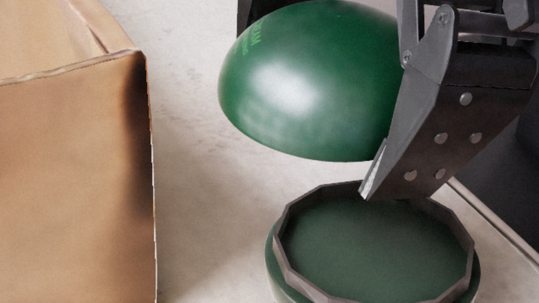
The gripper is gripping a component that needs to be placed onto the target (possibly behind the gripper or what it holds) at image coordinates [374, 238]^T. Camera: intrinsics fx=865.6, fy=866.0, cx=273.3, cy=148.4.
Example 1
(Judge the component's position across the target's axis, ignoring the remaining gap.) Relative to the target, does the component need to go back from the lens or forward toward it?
Forward toward the lens, 14.3 mm.
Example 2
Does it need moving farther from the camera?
No.
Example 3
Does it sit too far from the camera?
Yes.
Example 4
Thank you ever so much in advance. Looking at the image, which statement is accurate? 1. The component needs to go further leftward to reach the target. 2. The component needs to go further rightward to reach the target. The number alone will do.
2
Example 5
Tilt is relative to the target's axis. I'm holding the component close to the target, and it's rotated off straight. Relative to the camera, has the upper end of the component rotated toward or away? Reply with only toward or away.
toward
